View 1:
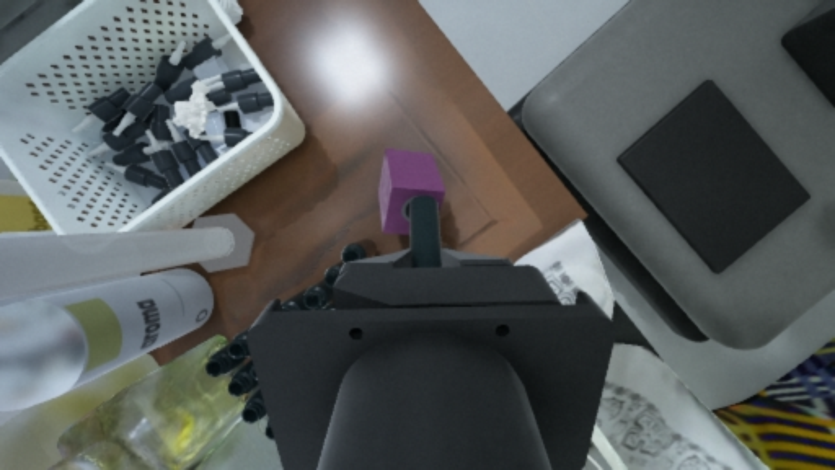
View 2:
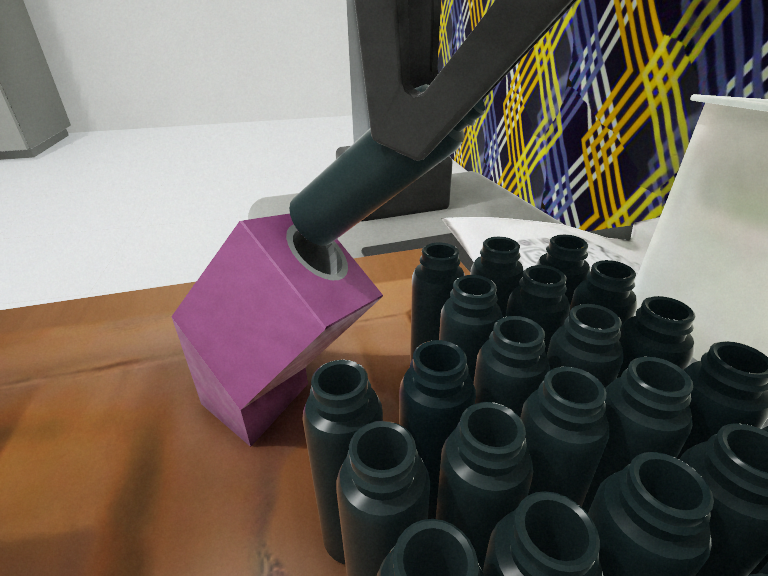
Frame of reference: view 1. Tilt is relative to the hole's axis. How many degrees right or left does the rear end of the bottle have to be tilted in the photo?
9° right.

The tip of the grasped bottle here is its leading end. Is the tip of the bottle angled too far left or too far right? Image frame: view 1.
Too far right

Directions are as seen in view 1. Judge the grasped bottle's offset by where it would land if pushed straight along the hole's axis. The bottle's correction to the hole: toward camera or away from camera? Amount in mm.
Away from camera, 8 mm.

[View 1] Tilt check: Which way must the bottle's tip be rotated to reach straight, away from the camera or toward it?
The tip must be rotated 8° away from the camera.

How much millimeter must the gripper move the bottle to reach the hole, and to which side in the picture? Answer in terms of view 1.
4 mm to the left

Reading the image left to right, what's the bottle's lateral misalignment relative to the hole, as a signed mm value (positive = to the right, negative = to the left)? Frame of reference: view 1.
+4 mm
